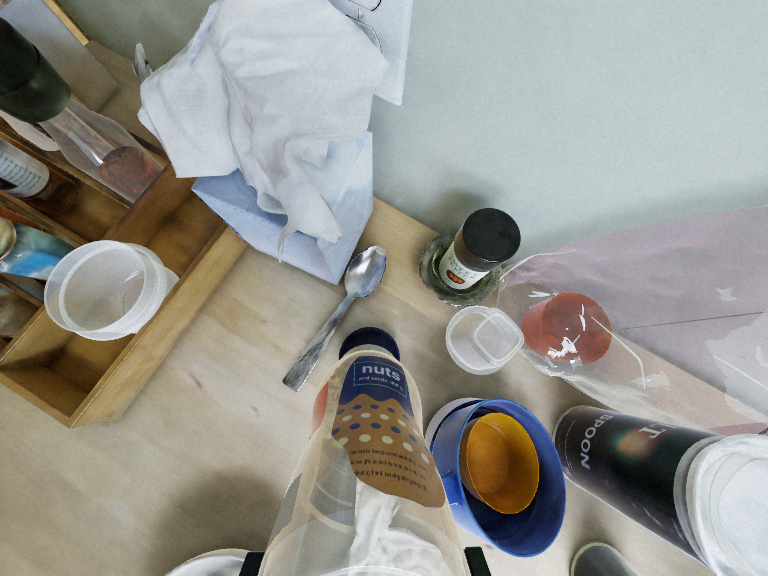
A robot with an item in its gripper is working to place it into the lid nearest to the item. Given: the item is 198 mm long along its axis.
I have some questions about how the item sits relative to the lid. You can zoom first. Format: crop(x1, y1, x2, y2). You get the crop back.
crop(130, 146, 560, 576)
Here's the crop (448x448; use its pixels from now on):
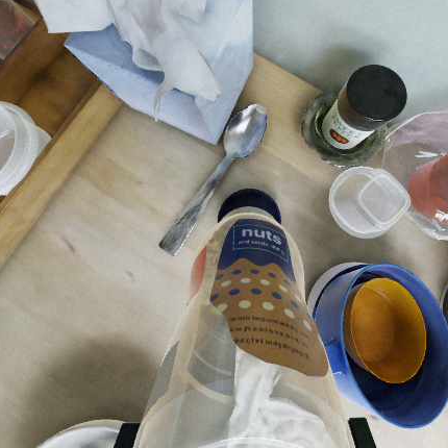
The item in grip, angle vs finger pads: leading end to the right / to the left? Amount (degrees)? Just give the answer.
0 degrees
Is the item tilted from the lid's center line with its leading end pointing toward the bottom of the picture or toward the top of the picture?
up
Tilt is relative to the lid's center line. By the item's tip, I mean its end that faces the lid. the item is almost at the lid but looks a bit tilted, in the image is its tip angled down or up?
its tip is angled up.
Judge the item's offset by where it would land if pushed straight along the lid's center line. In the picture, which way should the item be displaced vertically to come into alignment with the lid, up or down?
Up
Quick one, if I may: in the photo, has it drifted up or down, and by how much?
Down, 15.7 mm
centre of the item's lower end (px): x=248, y=237
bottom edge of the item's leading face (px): x=248, y=267
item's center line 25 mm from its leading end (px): x=248, y=250
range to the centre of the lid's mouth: 32.5 cm
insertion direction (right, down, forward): [-0.04, 0.23, 0.97]
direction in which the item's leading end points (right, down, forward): [-0.04, -0.15, 0.99]
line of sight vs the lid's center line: 0 degrees
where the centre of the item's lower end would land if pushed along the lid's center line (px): x=248, y=236
